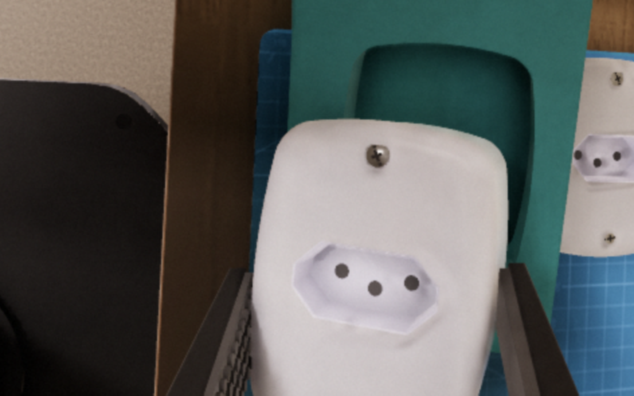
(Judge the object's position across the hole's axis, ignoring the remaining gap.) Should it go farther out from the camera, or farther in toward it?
Farther in toward the camera, 23.3 mm.

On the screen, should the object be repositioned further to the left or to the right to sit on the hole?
It should be repositioned further to the right.

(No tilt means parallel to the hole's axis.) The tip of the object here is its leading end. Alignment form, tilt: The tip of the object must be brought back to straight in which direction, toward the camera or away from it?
The tip must be brought back 12° toward the camera.

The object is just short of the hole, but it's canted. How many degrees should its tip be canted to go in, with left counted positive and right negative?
+10°

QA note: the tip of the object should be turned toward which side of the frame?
Left

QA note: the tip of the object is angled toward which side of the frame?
Right
